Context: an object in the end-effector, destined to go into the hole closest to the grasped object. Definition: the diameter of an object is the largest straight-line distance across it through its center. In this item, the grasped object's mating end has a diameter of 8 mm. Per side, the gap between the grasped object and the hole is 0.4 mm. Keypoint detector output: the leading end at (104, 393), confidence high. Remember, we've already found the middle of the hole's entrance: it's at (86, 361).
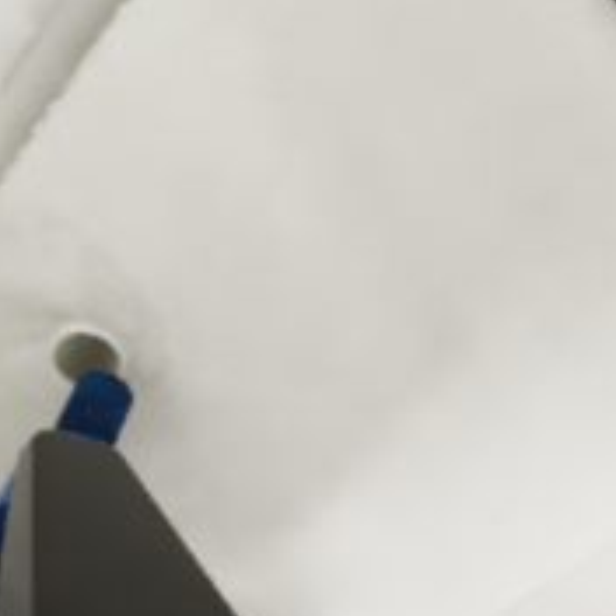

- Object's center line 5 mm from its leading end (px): (93, 416)
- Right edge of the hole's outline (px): (118, 371)
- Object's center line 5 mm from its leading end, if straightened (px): (97, 418)
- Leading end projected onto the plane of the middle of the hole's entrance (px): (106, 386)
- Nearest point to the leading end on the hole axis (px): (84, 367)

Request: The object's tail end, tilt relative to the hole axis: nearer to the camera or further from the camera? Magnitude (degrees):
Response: Nearer, 1°

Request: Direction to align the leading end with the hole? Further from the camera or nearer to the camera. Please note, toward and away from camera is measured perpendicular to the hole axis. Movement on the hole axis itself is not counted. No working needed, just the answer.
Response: Nearer

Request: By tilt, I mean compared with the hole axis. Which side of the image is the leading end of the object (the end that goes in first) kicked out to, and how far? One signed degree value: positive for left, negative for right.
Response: -6°

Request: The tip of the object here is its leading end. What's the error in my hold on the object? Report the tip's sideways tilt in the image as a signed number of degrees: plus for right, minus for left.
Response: 6°
